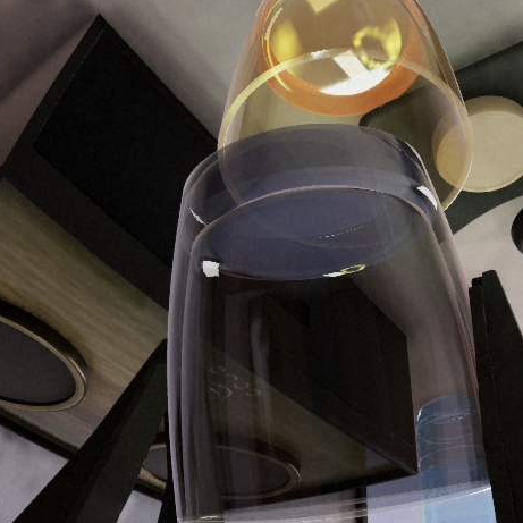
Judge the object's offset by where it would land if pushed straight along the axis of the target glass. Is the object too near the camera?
Yes

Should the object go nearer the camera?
No

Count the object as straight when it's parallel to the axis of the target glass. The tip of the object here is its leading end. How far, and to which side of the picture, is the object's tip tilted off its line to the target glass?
7° to the left

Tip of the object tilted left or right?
Left

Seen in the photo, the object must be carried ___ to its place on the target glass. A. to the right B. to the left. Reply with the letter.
A

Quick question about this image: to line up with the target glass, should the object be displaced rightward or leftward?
It should be displaced rightward.

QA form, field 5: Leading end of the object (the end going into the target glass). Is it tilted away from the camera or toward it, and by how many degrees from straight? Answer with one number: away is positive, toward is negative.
-18°

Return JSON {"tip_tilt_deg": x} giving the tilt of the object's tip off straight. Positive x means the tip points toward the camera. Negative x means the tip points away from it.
{"tip_tilt_deg": 18}

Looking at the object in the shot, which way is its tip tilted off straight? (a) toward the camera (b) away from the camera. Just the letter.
a
